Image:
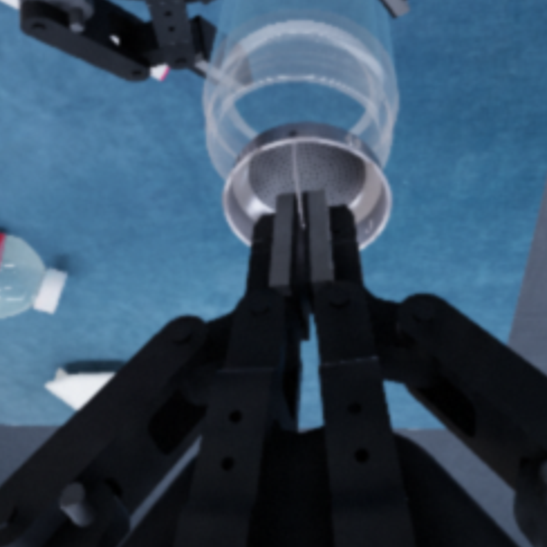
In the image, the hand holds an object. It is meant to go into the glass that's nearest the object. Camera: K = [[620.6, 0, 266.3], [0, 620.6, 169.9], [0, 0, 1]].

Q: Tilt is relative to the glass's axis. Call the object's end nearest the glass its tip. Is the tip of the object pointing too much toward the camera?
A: No
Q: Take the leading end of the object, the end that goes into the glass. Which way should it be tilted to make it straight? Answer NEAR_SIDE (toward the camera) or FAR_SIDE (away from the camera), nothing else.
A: NEAR_SIDE
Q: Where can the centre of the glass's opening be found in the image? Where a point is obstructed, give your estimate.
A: (297,149)
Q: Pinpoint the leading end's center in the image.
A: (306,175)
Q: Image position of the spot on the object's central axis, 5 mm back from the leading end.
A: (306,185)
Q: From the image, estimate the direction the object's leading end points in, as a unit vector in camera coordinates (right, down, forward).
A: [0.06, -0.63, 0.78]
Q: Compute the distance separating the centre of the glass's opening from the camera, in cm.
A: 20.8 cm
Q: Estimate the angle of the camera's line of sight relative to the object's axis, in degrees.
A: 39°
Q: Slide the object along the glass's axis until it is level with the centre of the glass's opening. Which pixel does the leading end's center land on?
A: (307,149)
